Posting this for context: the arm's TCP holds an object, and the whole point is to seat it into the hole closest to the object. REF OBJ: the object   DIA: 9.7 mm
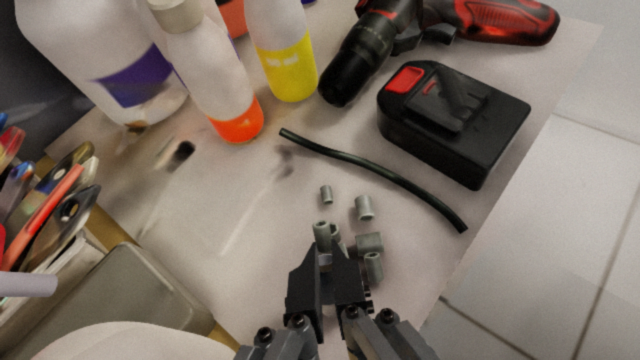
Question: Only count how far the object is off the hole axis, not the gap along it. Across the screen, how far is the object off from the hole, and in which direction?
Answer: 2 mm to the right
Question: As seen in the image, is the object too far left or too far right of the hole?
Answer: Too far right
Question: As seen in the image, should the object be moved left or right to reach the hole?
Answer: Left
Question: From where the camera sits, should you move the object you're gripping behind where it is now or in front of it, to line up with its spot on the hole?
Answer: Behind
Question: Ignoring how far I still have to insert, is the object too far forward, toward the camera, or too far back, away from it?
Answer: It's too far forward.
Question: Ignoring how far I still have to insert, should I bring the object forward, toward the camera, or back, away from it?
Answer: I should bring it back.
